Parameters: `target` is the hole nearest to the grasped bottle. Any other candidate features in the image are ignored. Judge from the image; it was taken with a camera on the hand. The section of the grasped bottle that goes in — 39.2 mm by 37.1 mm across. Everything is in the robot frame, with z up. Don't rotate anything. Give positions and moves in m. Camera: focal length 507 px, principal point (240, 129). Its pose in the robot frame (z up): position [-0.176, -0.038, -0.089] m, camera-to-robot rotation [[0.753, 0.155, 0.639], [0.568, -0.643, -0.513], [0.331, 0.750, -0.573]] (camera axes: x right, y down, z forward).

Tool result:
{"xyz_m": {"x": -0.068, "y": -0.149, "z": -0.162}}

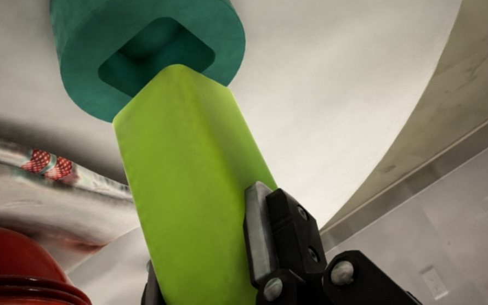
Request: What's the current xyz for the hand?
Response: {"x": -0.068, "y": -0.149, "z": -0.162}

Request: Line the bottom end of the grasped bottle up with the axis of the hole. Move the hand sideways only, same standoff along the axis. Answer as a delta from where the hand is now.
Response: {"x": -0.001, "y": 0.001, "z": 0.000}
